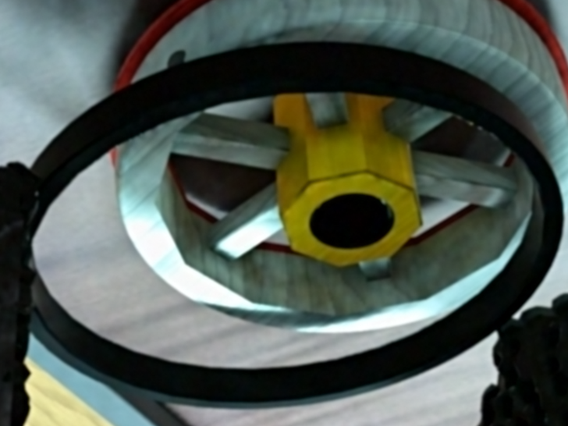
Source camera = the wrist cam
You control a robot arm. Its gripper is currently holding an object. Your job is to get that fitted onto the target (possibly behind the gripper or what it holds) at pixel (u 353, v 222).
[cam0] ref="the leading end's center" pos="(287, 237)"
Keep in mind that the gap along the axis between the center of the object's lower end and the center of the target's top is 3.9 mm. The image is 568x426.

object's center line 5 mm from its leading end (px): (291, 268)
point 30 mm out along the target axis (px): (373, 416)
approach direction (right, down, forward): [-0.05, -0.68, 0.74]
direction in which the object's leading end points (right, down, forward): [-0.12, -0.71, 0.69]
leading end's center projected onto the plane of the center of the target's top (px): (286, 215)

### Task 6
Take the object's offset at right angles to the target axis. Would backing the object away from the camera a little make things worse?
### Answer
No

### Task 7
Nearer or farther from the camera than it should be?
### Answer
nearer

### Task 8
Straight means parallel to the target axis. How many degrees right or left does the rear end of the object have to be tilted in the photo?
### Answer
3.8° left.

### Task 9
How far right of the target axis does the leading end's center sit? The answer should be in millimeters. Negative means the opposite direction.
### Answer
-9.0

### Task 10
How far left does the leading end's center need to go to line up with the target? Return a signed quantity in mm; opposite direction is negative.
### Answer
-9.0

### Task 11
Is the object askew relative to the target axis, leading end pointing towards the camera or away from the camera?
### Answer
towards

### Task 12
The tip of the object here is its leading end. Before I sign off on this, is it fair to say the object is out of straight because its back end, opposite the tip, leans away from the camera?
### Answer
Yes
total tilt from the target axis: 5.3°
